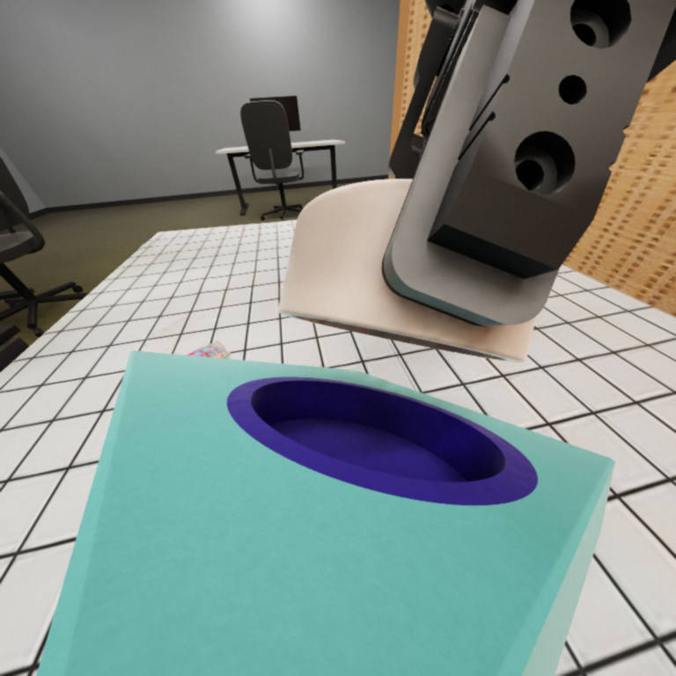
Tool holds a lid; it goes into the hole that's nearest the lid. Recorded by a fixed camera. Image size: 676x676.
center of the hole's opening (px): [369, 410]
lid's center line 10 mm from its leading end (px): [396, 303]
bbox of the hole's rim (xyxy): [250, 380, 505, 481]
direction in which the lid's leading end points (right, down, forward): [-0.21, 0.98, 0.02]
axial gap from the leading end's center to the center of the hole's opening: 22.4 mm
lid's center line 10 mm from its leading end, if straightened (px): [395, 303]
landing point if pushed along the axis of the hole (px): [373, 412]

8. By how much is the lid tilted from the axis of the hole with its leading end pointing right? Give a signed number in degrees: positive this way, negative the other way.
-1

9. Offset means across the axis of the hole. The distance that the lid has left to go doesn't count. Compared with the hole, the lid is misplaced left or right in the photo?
Right

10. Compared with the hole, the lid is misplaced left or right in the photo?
Right

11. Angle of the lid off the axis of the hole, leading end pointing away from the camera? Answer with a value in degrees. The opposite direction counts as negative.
0

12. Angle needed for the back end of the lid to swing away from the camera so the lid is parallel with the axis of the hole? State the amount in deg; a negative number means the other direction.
0

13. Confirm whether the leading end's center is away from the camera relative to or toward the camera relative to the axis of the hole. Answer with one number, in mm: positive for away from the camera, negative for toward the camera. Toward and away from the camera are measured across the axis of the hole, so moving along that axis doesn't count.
-1.0
